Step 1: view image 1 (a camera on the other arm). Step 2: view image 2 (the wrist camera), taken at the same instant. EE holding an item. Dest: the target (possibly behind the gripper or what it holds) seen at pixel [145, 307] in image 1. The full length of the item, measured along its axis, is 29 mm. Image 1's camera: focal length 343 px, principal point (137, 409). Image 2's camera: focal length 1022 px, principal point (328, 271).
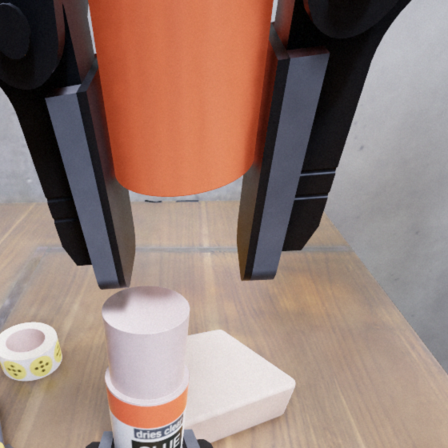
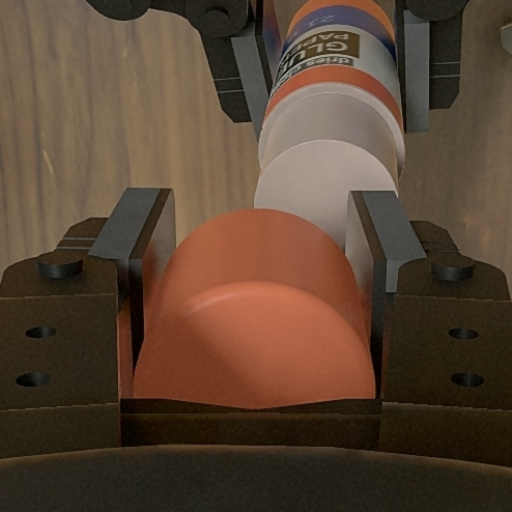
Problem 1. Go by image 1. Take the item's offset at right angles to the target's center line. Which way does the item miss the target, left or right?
right
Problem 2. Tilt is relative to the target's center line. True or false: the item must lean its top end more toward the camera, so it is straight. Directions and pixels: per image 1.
False
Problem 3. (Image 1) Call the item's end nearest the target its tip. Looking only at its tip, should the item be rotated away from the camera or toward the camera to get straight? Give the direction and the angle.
Toward the camera, 8.2°
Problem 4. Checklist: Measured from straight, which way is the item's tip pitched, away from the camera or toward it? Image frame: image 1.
The tip is pitched 8.2° away from the camera.
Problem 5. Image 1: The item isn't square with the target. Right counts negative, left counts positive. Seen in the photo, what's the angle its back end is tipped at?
4.9°
